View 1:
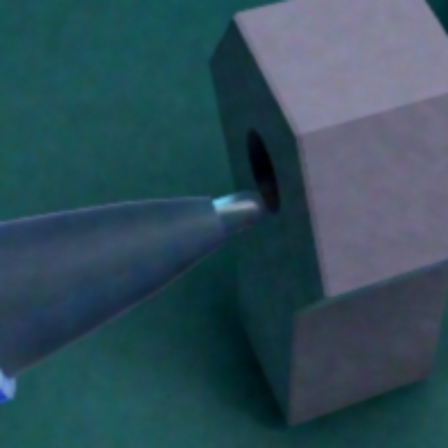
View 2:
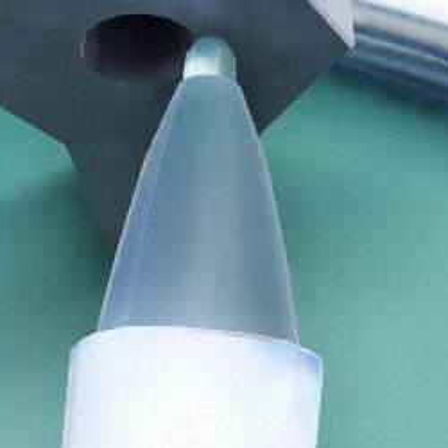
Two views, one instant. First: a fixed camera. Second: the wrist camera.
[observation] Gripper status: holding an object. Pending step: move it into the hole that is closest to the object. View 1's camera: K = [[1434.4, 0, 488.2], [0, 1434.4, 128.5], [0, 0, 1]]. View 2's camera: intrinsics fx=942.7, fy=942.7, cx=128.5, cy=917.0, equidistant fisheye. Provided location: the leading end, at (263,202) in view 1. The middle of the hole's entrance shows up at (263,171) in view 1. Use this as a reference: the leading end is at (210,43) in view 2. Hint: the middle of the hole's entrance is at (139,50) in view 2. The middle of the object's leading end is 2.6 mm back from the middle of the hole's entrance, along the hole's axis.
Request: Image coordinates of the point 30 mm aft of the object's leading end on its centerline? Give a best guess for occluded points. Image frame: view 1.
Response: (10,301)
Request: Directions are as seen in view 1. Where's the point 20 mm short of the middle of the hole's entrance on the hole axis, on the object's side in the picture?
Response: (100,219)
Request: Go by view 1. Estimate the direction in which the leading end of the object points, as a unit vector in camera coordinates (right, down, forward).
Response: [0.90, -0.36, 0.24]
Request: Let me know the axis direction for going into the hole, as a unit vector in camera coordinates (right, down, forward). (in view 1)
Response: [0.89, -0.26, 0.38]
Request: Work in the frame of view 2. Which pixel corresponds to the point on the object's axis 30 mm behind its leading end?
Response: (208,325)
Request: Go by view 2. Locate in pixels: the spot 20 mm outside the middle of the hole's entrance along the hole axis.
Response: (134,205)
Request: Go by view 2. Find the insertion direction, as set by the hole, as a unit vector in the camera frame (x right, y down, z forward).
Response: [0.03, -0.98, -0.18]
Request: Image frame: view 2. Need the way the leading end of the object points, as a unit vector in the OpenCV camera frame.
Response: [0.02, -0.94, -0.34]
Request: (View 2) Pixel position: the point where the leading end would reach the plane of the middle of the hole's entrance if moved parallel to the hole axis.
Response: (210,25)
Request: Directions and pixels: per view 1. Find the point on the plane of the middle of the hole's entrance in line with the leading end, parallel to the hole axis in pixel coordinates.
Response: (284,195)
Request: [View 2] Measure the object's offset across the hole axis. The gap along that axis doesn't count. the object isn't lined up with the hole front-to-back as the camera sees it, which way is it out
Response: forward, toward the camera
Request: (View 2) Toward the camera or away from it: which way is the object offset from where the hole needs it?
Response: Toward
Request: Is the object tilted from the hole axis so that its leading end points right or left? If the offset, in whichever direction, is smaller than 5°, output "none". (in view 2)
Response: none
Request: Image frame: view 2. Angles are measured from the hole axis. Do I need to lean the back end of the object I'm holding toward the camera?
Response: Yes.
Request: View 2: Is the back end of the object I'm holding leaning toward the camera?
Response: No.
